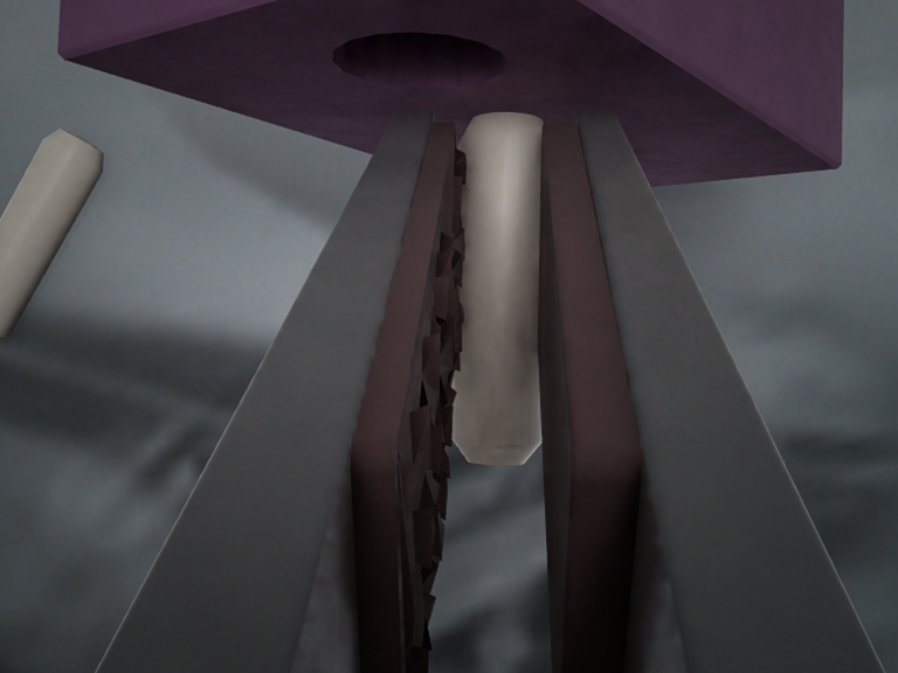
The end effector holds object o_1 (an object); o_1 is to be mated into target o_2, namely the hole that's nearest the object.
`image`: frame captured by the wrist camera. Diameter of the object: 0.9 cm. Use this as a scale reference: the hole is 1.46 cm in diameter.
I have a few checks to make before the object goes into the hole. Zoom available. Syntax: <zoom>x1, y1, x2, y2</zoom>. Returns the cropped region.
<zoom>140, 0, 690, 550</zoom>
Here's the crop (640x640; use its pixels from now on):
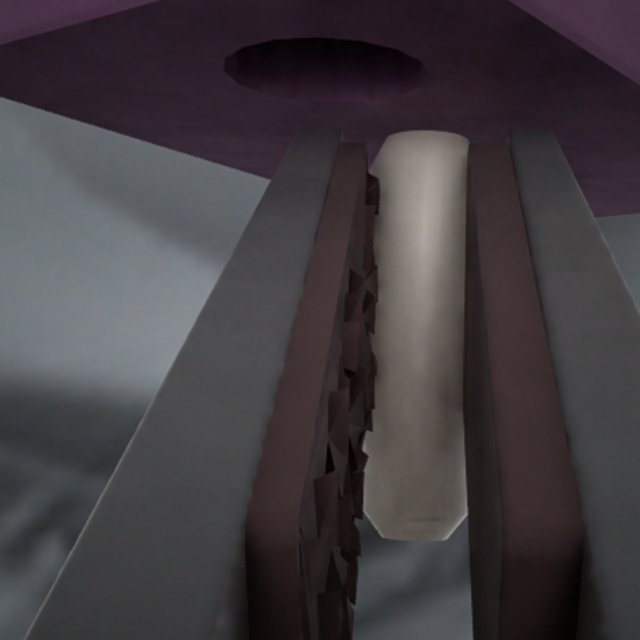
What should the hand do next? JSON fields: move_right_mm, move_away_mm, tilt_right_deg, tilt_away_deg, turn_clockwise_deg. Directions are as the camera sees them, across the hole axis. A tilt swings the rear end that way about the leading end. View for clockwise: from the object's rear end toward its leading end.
{"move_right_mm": -7.9, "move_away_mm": -10.7, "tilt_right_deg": 0, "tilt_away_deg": -1, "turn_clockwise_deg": 0}
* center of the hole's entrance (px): (325, 72)
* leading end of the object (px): (427, 134)
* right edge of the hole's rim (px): (428, 75)
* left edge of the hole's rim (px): (223, 69)
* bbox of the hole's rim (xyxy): [223, 37, 428, 102]
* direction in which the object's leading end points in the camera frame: [0.03, -1.00, 0.03]
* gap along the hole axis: 1.5 mm
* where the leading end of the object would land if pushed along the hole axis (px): (427, 117)
